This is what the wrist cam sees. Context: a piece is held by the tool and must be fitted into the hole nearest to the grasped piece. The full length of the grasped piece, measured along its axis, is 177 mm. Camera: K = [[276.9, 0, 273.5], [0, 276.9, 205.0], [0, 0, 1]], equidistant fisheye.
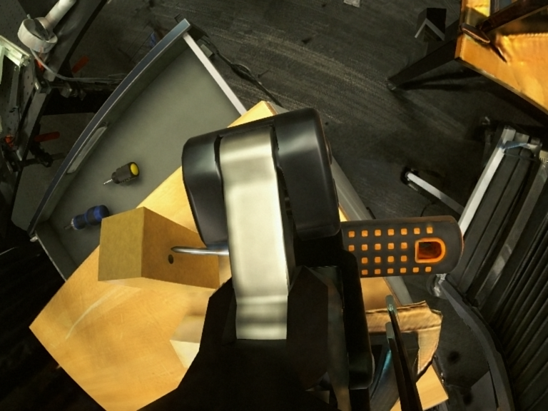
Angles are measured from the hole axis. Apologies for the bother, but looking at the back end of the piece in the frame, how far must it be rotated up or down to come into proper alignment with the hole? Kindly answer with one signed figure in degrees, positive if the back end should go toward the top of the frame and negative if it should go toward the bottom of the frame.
+8.5°
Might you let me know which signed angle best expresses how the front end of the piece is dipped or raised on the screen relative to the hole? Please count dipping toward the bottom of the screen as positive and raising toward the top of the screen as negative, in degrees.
-8.5°
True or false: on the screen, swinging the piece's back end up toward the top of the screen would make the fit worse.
False
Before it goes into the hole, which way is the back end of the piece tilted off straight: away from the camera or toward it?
The back end is tilted 6.8° toward the camera.
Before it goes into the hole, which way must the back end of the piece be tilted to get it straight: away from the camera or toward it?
The back end must be tilted 6.8° away from the camera.
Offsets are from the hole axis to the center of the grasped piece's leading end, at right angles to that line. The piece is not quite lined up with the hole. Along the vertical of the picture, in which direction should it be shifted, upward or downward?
Downward
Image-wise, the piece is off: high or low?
High
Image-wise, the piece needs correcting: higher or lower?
Lower
